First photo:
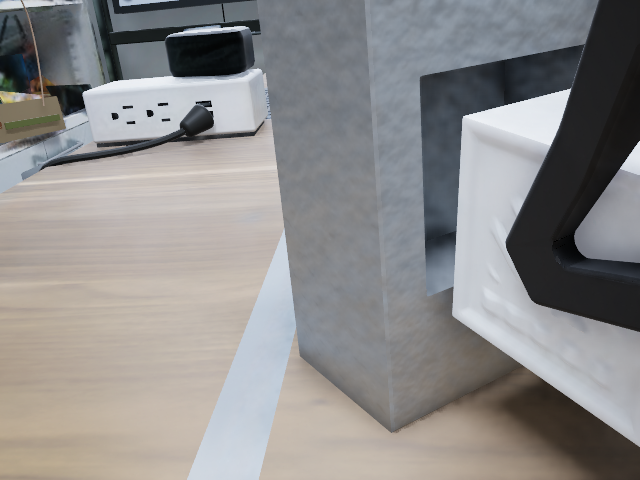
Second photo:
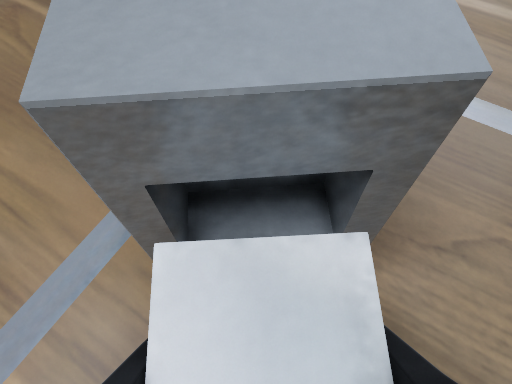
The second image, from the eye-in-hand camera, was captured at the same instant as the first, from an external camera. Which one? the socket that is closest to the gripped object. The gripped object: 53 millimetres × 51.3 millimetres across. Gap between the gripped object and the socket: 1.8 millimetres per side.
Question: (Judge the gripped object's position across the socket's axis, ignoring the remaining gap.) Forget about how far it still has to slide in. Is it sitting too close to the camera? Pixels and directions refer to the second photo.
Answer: No

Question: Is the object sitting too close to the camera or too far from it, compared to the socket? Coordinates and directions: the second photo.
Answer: Too far

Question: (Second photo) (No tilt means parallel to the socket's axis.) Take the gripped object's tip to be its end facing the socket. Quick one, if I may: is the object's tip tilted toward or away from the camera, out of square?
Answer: Toward

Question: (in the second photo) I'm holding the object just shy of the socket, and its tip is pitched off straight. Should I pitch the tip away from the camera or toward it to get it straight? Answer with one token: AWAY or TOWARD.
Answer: AWAY

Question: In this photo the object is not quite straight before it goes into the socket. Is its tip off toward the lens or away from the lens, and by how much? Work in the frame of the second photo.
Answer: Toward the lens, 6.2°
